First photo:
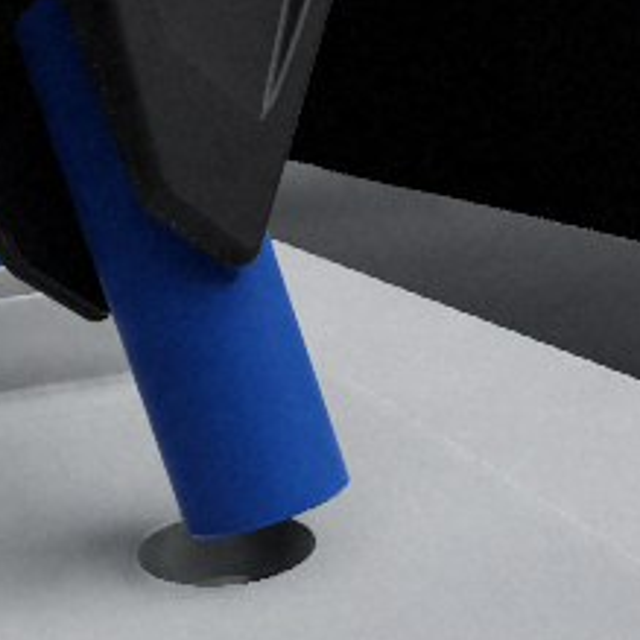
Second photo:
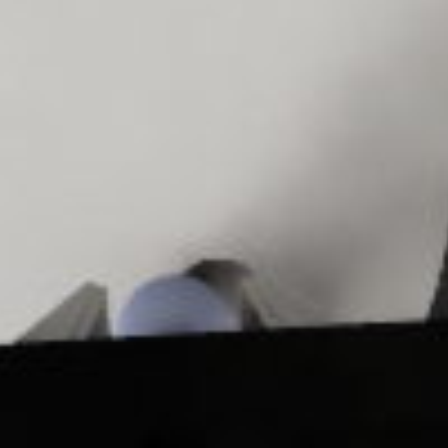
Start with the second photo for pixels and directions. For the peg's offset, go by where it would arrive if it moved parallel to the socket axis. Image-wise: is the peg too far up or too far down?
Too far down
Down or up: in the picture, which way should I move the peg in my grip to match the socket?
up
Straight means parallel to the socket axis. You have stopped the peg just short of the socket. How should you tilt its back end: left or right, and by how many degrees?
Left, 18°
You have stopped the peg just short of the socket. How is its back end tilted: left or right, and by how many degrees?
Right, 18°
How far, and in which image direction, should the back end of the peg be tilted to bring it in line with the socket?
18° to the left
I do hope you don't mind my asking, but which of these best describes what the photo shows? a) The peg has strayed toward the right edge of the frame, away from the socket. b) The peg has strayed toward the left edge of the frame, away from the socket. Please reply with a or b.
b
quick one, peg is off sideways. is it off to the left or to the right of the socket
to the left
